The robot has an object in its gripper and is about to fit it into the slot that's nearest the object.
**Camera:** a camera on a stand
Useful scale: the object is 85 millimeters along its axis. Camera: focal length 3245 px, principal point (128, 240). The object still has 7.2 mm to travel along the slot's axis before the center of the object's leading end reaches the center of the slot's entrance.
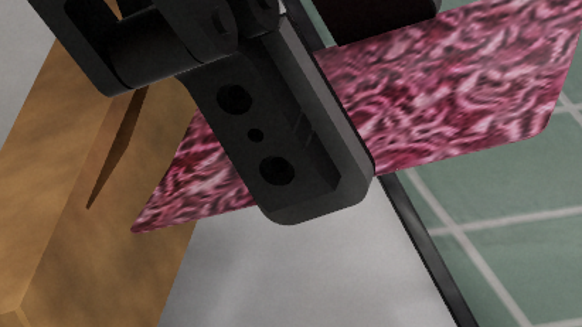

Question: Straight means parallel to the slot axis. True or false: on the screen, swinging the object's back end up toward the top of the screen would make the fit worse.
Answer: False
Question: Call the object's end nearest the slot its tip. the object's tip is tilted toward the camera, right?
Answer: no
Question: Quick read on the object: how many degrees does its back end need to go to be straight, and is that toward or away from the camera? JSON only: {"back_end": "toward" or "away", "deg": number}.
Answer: {"back_end": "away", "deg": 4}
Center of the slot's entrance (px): (123, 137)
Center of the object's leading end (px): (168, 163)
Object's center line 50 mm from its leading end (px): (397, 100)
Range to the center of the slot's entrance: 63.7 cm
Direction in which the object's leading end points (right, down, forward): [-0.86, 0.22, 0.46]
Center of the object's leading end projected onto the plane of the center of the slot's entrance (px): (135, 173)
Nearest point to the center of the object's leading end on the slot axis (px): (155, 127)
